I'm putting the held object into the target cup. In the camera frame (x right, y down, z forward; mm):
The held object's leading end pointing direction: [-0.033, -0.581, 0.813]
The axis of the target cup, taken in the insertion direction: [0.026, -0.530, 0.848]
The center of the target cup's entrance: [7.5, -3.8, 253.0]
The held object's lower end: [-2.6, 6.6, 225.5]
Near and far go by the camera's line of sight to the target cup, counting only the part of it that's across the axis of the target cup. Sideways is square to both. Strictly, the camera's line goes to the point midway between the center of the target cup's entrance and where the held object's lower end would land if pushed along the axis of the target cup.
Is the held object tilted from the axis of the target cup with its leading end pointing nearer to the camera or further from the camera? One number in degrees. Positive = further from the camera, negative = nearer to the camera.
-3
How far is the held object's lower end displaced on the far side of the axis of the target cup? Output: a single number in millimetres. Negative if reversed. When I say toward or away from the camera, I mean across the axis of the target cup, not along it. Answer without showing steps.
-5.5
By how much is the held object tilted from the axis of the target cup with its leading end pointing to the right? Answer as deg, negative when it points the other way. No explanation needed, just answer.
-3
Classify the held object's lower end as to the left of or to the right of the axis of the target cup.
Left
